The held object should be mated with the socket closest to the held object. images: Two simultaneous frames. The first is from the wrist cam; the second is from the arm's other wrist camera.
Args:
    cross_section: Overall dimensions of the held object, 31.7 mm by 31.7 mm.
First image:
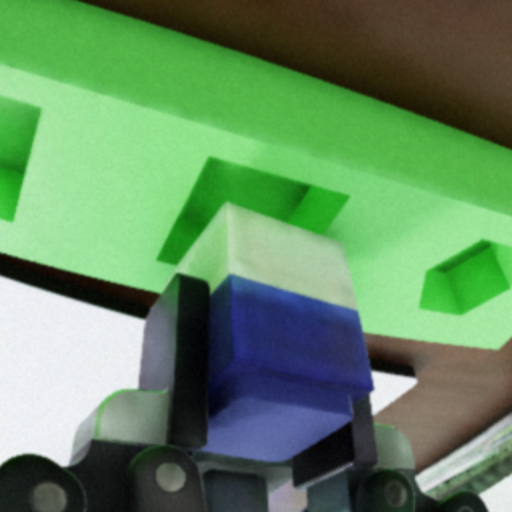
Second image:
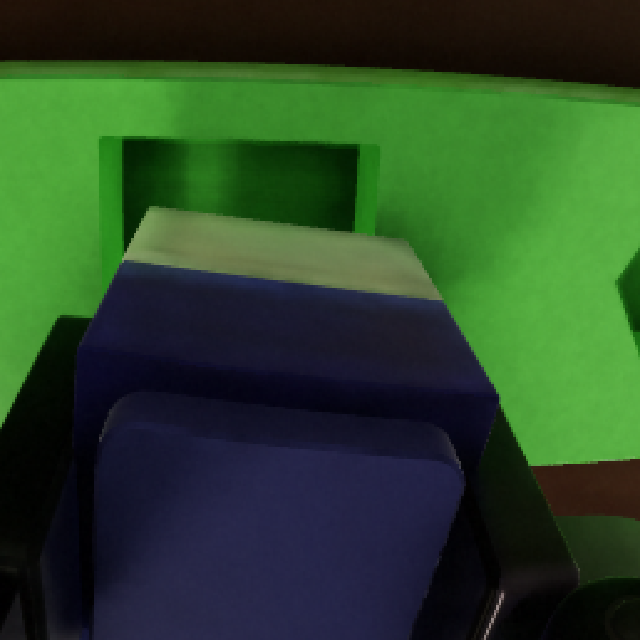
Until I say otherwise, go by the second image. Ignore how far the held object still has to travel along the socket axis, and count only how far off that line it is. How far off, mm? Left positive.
-3.3 mm

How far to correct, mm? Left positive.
3.3 mm

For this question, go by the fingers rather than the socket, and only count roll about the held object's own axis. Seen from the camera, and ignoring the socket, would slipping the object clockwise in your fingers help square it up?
No

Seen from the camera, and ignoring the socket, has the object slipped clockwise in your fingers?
Yes

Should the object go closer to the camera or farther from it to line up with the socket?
Closer

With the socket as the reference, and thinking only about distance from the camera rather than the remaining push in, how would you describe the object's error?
Further from the camera than the target

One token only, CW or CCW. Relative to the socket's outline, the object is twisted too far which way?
CW

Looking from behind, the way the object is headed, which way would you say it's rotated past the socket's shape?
Clockwise.

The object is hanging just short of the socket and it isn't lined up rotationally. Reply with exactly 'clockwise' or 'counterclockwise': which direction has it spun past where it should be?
clockwise
